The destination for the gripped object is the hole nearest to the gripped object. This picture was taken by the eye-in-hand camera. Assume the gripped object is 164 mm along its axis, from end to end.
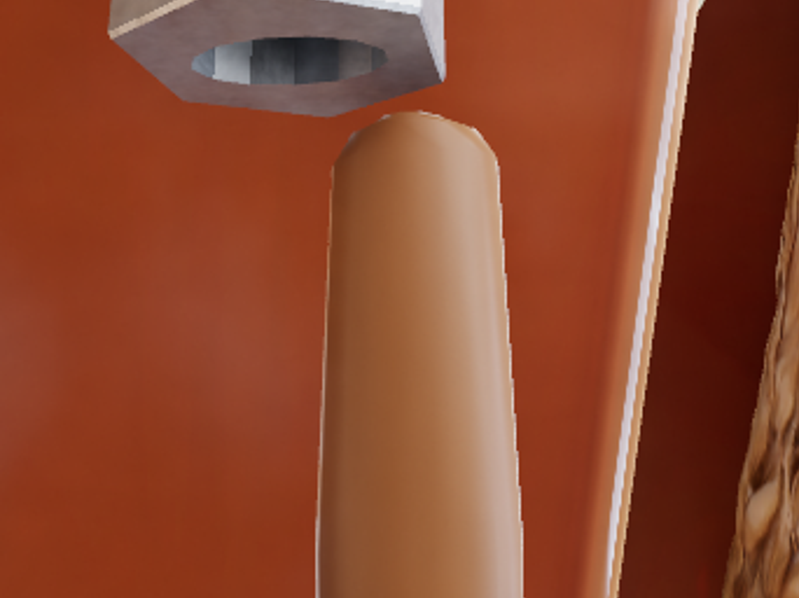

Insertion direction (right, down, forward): [-0.01, -0.96, 0.29]

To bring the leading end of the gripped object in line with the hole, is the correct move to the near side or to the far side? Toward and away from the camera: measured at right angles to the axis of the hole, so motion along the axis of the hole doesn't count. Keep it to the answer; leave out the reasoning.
Near side
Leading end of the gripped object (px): (413, 128)
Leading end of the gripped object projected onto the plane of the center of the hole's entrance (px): (412, 88)
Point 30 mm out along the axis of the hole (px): (277, 389)
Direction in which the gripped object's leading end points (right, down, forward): [-0.01, -0.96, 0.29]
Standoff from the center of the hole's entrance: 4 mm
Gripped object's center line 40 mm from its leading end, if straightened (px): (418, 558)
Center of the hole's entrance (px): (287, 62)
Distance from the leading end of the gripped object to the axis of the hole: 14 mm
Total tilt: 0 degrees
